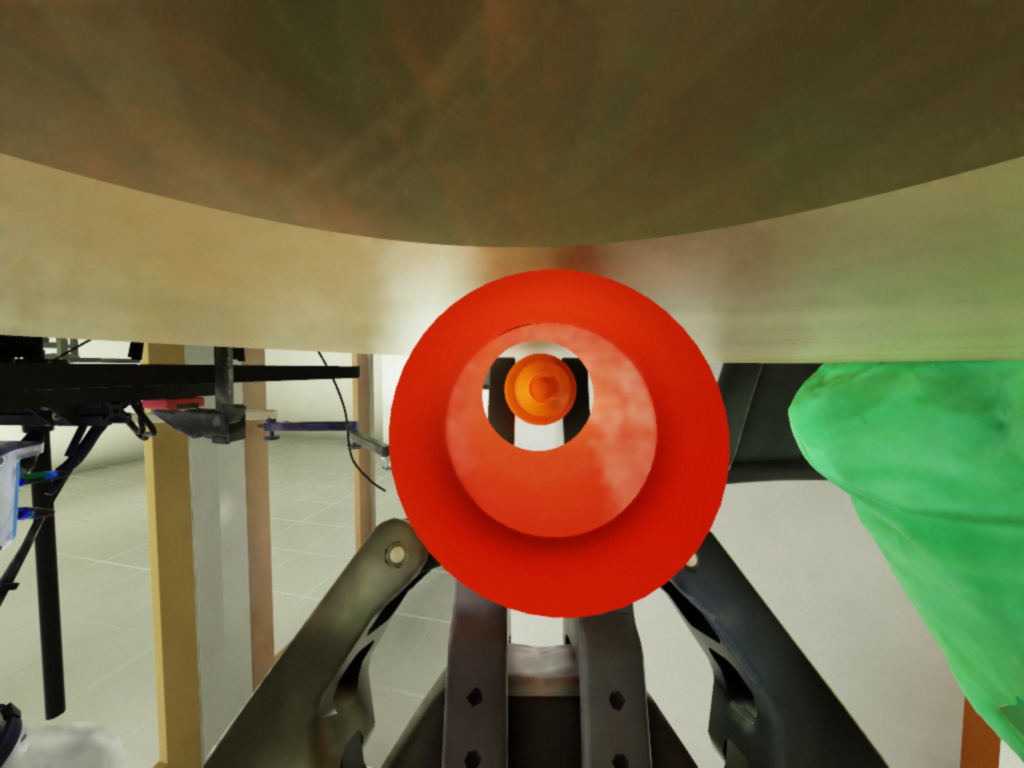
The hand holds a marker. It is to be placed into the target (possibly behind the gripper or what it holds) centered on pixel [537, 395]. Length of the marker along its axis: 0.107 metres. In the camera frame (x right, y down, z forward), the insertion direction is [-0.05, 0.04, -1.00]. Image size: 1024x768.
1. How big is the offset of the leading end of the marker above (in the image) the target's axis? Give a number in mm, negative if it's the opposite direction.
0
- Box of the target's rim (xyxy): [483, 341, 592, 449]
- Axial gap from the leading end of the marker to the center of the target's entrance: 25 mm
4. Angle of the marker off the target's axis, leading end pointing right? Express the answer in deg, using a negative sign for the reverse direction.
+1
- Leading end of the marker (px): (545, 387)
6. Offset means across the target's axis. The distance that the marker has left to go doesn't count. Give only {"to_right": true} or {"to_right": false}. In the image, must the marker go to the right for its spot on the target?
{"to_right": false}
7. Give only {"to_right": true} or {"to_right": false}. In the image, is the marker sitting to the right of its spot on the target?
{"to_right": true}
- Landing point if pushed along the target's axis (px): (556, 398)
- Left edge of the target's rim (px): (482, 395)
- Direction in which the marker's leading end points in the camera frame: [-0.03, -0.03, -1.00]
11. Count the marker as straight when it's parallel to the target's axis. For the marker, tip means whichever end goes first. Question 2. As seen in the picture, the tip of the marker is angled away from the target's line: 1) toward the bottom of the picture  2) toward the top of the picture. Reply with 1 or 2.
2
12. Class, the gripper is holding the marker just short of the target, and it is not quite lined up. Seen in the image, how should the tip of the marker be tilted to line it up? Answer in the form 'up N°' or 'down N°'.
down 4°
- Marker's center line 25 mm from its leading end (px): (539, 389)
